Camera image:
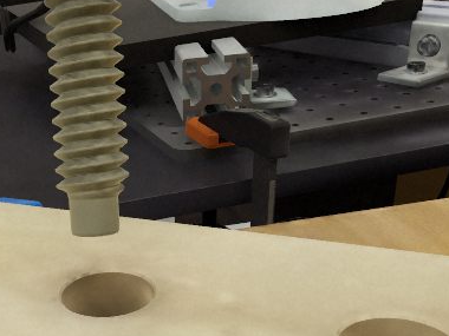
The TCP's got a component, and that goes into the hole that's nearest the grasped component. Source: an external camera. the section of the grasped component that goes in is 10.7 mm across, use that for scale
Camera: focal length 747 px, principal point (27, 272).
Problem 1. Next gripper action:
Swing the component's back end 17.3° closer to the camera, pivoting on its bottom. Move the component 4.7 mm closer to the camera. Then slide it straight in.

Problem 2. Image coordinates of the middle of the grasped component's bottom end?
(95, 234)

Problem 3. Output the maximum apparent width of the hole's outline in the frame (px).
93

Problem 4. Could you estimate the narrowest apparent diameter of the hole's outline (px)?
45

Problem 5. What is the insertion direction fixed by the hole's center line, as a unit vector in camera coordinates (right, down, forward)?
[0.12, 0.88, 0.46]

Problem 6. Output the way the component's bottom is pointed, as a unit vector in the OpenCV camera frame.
[0.07, 0.98, 0.17]

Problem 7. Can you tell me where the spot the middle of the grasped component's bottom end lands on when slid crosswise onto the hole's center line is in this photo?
(103, 247)

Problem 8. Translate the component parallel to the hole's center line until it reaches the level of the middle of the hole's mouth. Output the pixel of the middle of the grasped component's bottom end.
(99, 277)

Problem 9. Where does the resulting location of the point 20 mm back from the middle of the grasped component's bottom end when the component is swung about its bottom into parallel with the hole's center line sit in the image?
(84, 104)
